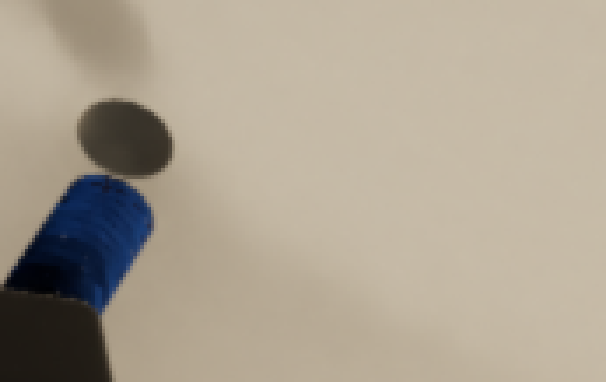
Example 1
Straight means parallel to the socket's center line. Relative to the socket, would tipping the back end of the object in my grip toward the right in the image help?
Yes
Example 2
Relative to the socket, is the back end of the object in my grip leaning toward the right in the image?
No
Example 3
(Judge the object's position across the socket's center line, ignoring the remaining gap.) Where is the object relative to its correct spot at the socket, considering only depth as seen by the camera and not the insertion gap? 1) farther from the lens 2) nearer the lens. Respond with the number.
2
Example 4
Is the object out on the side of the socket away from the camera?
No
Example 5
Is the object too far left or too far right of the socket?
right
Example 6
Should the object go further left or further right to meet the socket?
left
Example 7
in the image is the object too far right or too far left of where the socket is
too far right
